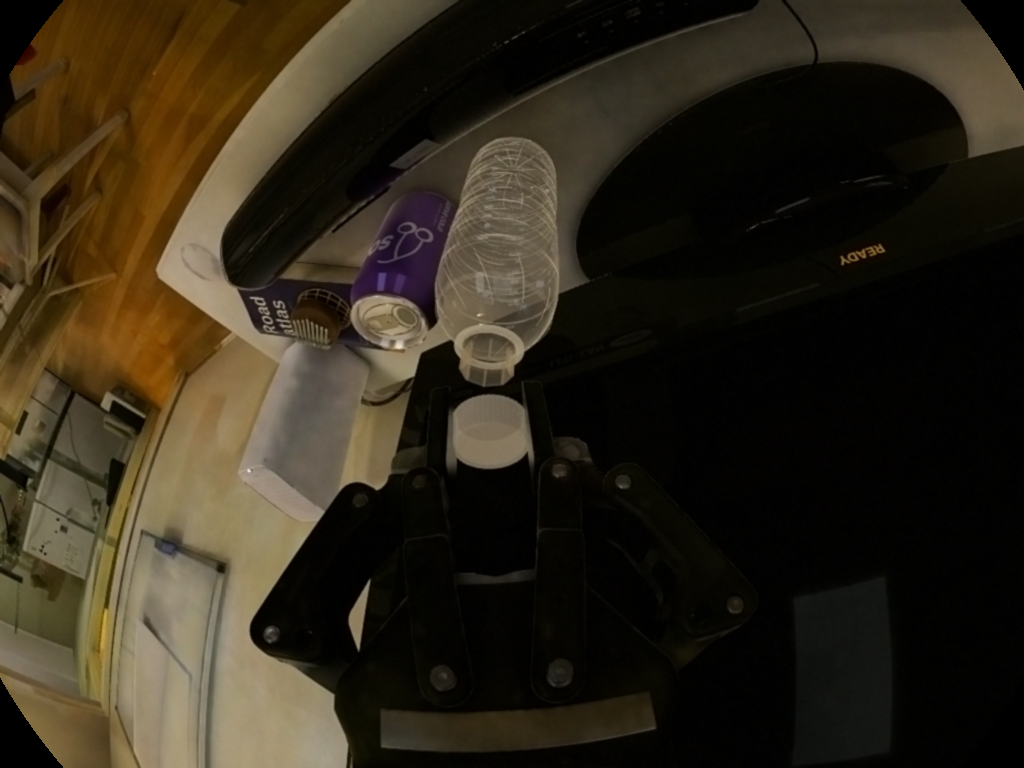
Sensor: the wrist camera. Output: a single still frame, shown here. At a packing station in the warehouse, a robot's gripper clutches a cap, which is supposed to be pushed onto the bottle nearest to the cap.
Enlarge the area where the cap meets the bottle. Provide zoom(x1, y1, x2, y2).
zoom(420, 320, 600, 500)
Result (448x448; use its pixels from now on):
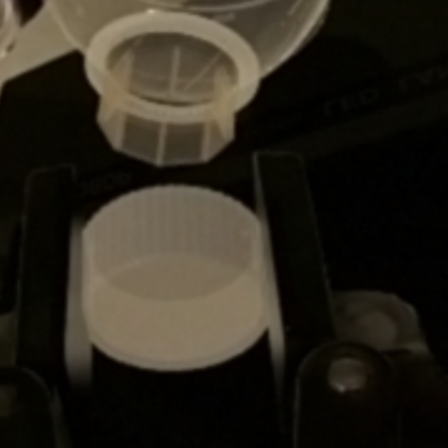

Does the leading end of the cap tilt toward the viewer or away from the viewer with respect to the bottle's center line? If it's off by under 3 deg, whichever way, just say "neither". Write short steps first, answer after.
If it were straight, the cap would be seen about 63° from end-on
It's seen about 49° from end-on
Its back end leans 63 - 49 = 14° toward the viewer, so its leading end points away from the viewer
Final answer: Away

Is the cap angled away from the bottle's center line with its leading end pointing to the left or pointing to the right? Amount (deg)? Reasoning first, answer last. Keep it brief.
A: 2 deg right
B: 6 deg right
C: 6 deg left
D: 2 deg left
Leading end at (172, 250)
10 mm back along its center line: (175, 300)
If it were straight, that would be at (166, 308)
The difference has a component of 7.3 px to the right
At about 6.68 px/mm, that's 7.3 / 6.68 = 1.1 mm
Its back end leans asin(1.1 / 10) = 6° that way, so its leading end points to the left
Final answer: C

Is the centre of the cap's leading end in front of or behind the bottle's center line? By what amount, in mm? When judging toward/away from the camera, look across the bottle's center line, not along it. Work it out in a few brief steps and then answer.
Leading end at (172, 250), bottle at (165, 130)
Gap along the axis ≈ 26.9 mm
Pushed straight on, it lands at (188, 108)
Its miss has a component of 23.8 px toward the viewer
Scale that way ≈ 3.3 px/mm
Offset = 23.8 / 3.3 = 7.2 mm
Final answer: In front, 7.2 mm
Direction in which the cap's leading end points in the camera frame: [-0.07, -0.69, 0.72]
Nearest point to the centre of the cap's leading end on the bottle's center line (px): (149, 267)
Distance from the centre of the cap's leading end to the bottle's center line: 8.0 mm
